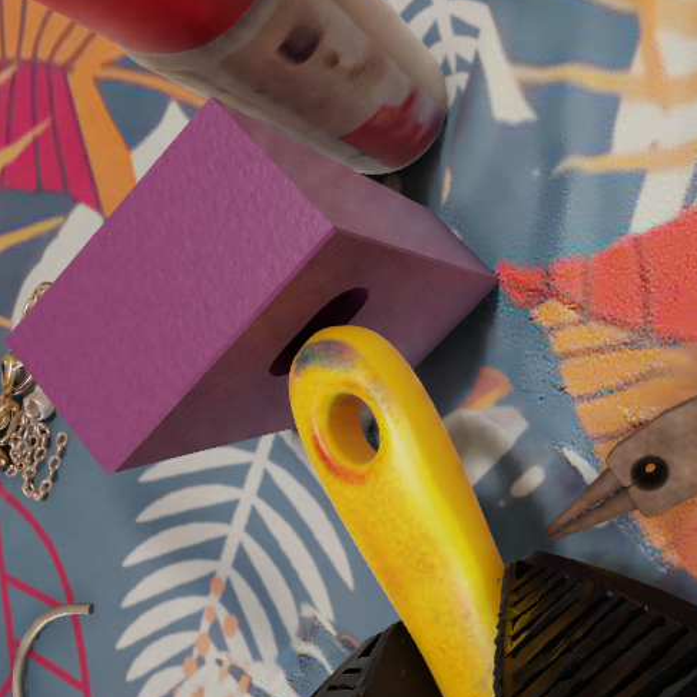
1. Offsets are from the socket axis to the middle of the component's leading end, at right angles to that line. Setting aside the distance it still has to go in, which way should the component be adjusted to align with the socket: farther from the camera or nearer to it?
Farther
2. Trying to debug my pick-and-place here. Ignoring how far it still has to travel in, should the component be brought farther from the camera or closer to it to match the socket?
Farther
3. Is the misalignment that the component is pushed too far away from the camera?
No
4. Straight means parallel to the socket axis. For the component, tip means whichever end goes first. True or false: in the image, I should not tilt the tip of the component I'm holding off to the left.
False
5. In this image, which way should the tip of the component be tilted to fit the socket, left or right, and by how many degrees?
Left, 15 degrees
